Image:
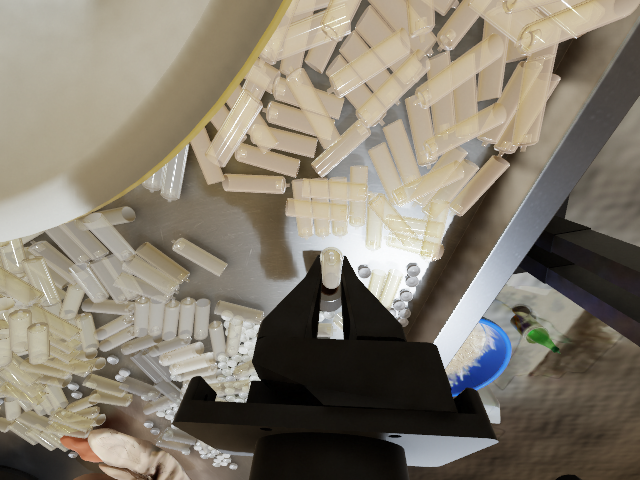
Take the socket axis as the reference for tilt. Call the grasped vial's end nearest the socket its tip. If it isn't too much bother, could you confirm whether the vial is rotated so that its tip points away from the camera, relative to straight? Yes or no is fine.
Yes

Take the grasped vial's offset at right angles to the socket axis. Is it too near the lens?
Yes

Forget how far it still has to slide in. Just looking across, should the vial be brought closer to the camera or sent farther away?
farther away

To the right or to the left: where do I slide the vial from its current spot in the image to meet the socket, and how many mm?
To the left, 2 mm

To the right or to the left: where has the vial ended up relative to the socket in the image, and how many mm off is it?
To the right, 2 mm
